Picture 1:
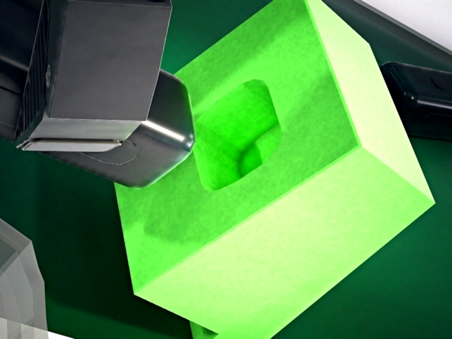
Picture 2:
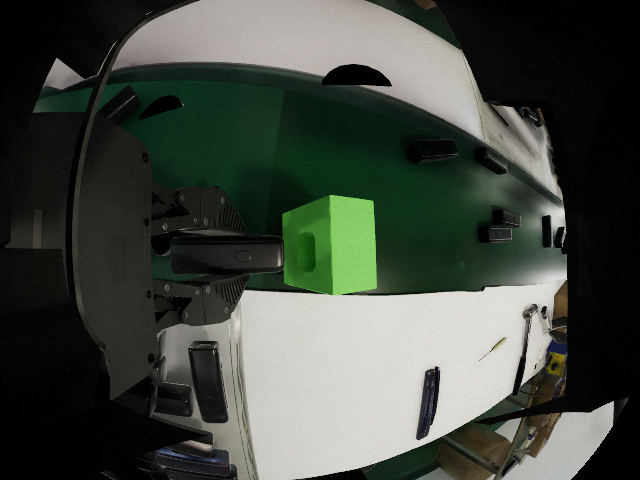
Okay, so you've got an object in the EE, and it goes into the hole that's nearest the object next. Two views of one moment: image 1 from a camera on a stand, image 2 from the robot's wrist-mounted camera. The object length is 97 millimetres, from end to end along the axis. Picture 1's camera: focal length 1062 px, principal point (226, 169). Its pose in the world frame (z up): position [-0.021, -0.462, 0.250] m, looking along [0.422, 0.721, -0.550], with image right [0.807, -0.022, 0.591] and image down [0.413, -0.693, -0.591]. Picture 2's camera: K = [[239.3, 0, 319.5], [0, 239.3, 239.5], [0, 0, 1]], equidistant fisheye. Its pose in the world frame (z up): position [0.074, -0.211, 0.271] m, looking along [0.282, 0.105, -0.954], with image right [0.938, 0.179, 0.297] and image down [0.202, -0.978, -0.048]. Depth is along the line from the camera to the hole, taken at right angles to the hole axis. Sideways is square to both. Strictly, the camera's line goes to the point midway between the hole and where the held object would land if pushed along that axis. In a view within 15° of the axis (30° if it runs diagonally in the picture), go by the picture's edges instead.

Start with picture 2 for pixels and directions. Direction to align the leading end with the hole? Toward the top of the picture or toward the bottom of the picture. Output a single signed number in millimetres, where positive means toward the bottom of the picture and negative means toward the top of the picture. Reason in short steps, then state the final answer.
Leading end at (281, 252), hole at (305, 252)
Gap along the axis ≈ 16.7 mm
Pushed straight in, it lands at (298, 252)
Its miss has a component of 0.2 px toward the bottom of the picture
Scale that way ≈ 1.1 px/mm
Offset = 0.2 / 1.1 = 0.2 mm
So: -0.2
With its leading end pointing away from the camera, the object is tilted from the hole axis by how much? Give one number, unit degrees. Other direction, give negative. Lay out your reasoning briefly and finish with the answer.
If it were straight, the object would be seen about 68° from end-on
It's seen about 76° from end-on
Its back end leans 76 - 68 = 8° further from the camera, so its leading end points nearer to the camera
So: -8
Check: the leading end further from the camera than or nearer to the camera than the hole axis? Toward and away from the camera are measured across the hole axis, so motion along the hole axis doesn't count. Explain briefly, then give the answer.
Picture 2: leading end at (281, 252), hole at (305, 252)
Picture 1: leading end at (167, 138), hole at (234, 134)
Let g be the gap along the axis, d the offset away from picture 2's camera, and s the offset downward in picture 2
s ≈ 0.2 mm
In picture 2 it looks 21.9 mm out along the axis: 0.88 g + 0.47 d = 21.9
In picture 1 it looks 13.3 mm across the axis (down is positive): 0.87 d + 0.5 s = 13.3
Solving: g = 16.8 mm, d = 15.2 mm
So: further
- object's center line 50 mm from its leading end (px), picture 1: (39, 83)
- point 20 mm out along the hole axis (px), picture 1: (195, 108)
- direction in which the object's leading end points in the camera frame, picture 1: [0.72, 0.31, 0.62]
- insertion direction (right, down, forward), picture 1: [0.61, 0.39, 0.68]
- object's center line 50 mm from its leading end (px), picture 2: (226, 254)
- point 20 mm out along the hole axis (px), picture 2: (284, 252)
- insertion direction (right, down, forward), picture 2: [0.85, 0.00, 0.52]
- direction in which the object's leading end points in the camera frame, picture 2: [0.92, -0.01, 0.39]
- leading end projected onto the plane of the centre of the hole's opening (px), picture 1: (199, 158)
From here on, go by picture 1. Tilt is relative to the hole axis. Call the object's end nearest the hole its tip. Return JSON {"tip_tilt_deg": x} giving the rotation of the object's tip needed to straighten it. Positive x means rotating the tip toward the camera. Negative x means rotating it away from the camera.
{"tip_tilt_deg": -4}
